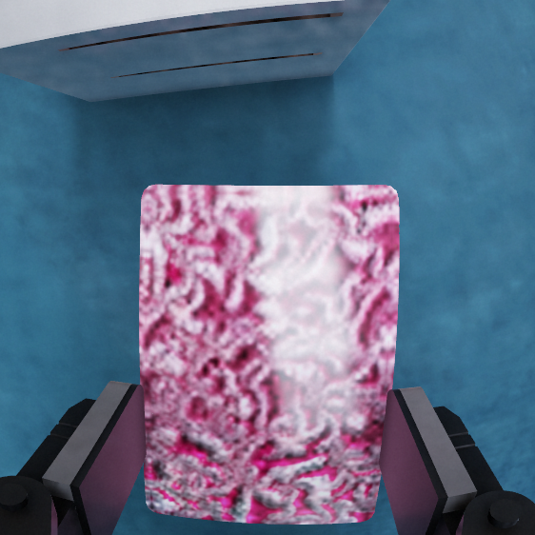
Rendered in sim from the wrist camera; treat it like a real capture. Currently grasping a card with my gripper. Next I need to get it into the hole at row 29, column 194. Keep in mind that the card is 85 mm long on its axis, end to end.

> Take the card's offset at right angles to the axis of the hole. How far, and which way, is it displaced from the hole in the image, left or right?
13 mm right
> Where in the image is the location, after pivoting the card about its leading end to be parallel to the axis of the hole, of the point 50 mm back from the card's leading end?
[286, 394]
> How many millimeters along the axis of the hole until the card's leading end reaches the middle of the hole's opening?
34 mm
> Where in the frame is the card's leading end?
[270, 185]
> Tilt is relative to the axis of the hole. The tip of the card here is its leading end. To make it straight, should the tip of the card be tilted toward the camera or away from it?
The tip should be tilted 7° toward the camera.
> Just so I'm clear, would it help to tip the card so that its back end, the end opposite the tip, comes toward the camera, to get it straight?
No
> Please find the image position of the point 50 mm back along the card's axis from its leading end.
[265, 406]
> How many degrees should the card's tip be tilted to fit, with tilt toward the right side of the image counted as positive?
-6°
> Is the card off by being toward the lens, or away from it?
Away from the lens, 5 mm.
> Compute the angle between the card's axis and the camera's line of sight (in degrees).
86 degrees
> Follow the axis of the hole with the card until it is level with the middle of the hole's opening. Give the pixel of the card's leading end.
[254, 30]
